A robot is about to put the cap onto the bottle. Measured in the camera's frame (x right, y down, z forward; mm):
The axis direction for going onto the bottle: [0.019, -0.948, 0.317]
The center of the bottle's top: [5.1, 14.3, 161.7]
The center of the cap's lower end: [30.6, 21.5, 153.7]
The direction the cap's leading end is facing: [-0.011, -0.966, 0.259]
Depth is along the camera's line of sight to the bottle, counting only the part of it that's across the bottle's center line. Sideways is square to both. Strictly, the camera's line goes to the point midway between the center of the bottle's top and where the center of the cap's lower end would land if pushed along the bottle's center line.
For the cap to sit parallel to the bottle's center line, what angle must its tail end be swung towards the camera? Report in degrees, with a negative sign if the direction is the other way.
4
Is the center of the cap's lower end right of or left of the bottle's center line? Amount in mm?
26.1 mm right
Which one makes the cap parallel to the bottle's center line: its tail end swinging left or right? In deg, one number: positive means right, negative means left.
-1
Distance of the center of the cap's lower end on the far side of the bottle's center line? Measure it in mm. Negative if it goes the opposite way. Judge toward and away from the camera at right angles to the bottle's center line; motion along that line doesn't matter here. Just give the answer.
-2.5
